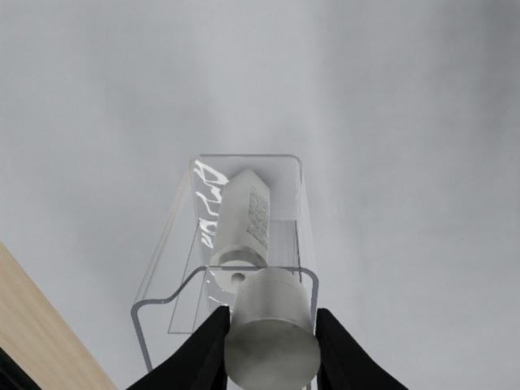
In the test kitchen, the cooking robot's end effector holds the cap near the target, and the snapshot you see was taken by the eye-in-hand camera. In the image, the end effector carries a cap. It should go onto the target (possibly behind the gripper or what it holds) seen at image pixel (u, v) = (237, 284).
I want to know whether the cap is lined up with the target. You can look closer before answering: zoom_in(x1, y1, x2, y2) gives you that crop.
zoom_in(180, 170, 400, 390)
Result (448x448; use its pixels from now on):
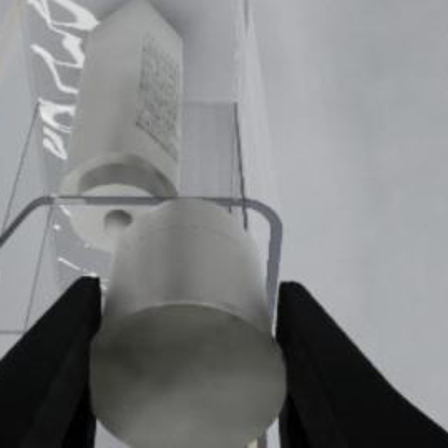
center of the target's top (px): (116, 234)
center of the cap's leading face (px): (186, 262)
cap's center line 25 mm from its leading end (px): (184, 378)
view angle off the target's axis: 47.0°
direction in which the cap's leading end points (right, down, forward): [0.04, -0.36, 0.93]
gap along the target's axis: 19.6 mm
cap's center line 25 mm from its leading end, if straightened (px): (185, 405)
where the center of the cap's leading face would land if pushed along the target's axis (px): (187, 178)
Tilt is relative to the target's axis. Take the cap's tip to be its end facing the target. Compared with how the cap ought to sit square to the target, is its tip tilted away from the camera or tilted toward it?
Away from the camera
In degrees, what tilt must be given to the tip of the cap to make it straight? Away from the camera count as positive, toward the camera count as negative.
-12.0°
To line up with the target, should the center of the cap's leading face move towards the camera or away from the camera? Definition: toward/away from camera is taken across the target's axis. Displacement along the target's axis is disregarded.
away
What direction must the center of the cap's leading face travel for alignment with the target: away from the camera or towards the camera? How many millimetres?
away, 15.6 mm
